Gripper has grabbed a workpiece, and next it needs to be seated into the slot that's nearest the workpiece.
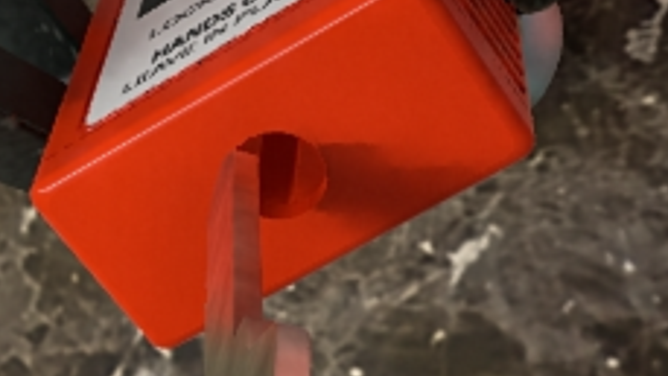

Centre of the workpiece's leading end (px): (232, 173)
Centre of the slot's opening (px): (277, 176)
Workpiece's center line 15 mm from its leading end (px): (232, 272)
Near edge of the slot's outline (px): (283, 131)
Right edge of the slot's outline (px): (327, 182)
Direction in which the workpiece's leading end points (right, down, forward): [-0.03, -0.52, 0.86]
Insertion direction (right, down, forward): [0.05, -0.52, 0.85]
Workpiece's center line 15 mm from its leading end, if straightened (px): (216, 273)
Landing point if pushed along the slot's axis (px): (235, 152)
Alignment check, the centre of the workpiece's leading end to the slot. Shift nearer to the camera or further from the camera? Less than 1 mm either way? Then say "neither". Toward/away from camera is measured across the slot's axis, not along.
Further
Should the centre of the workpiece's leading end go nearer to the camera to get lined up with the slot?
No
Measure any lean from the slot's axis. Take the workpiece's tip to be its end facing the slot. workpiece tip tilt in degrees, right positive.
-5
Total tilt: 5 degrees
